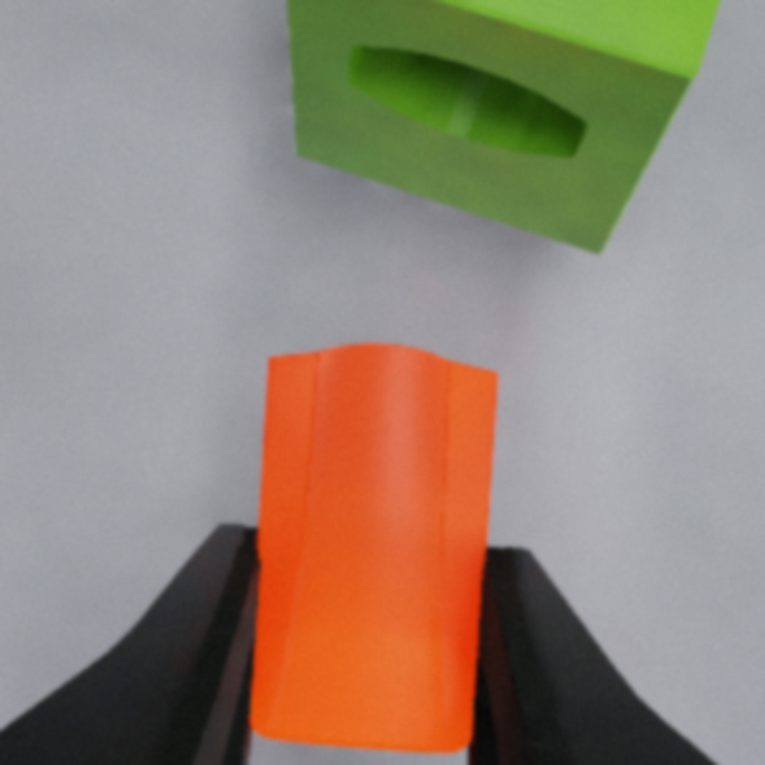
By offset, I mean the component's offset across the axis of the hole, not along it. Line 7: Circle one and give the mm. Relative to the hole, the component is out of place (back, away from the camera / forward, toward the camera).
Back, away from the camera, 8.6 mm

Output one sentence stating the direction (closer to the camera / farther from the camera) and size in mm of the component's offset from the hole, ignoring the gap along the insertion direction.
The component is 8.6 mm farther from the camera.

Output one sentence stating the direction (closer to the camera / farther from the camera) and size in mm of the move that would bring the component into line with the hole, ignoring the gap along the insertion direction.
Move it 8.6 mm closer to the camera.

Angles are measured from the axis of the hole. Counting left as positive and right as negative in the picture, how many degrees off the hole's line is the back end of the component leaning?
-16°

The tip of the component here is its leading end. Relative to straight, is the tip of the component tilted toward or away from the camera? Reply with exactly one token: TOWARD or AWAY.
TOWARD

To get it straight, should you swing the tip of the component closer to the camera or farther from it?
farther
